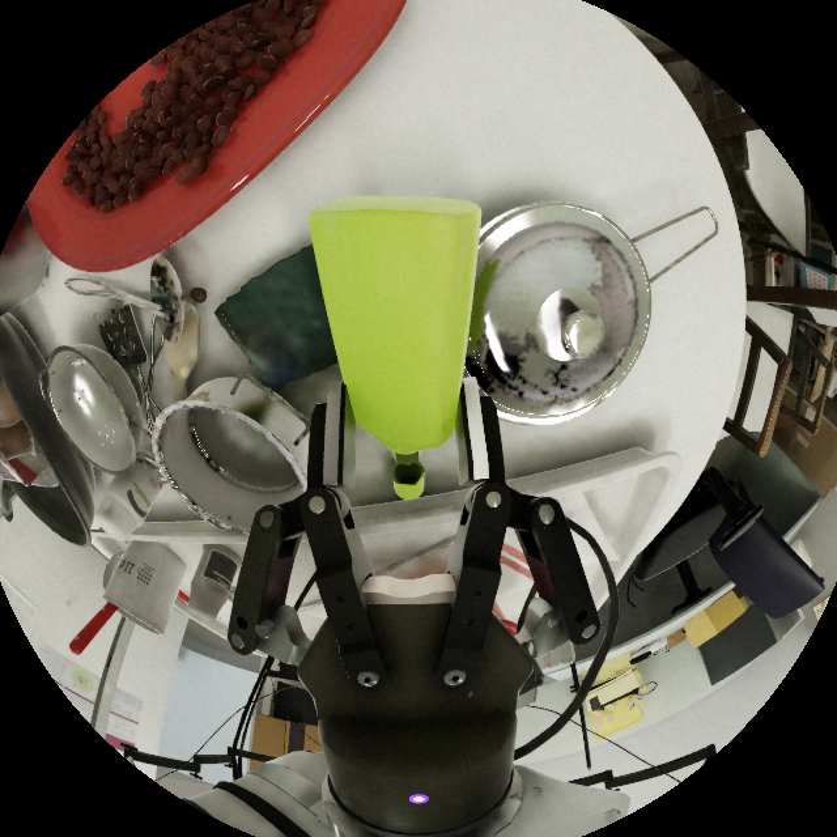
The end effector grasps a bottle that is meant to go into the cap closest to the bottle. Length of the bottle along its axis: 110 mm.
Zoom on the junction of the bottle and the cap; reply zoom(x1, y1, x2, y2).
zoom(320, 340, 500, 520)
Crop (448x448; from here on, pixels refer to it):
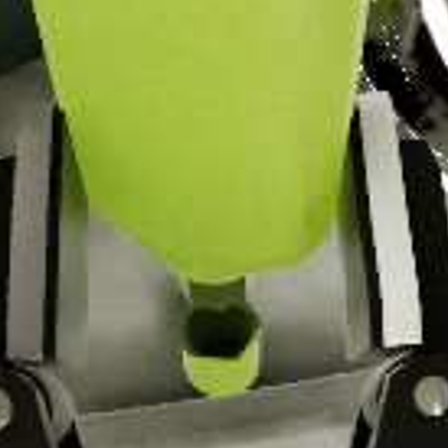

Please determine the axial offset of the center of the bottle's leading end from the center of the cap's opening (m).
0.030 m

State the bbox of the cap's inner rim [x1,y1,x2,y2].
[183, 301, 253, 358]

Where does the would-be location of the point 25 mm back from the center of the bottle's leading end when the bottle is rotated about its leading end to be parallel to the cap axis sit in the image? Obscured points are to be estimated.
[207, 188]

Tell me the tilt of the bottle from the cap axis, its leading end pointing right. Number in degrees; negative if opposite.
-1

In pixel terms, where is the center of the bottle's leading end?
[215, 279]

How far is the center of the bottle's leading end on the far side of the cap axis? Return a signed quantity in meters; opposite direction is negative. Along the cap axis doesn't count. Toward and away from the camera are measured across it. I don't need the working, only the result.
-0.009

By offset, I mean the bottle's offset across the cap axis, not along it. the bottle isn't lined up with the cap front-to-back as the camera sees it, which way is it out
forward, toward the camera

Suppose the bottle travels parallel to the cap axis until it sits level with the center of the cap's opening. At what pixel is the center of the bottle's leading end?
[223, 360]

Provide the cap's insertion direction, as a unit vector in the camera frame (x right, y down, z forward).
[0.03, 0.70, 0.72]

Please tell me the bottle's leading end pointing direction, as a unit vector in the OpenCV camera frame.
[0.01, 0.62, 0.79]

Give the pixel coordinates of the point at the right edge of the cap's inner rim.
[253, 325]

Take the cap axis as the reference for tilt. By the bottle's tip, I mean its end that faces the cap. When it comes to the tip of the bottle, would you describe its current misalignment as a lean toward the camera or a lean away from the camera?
Away

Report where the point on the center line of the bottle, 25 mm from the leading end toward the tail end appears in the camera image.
[210, 200]

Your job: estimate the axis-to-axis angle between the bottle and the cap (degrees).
6 deg
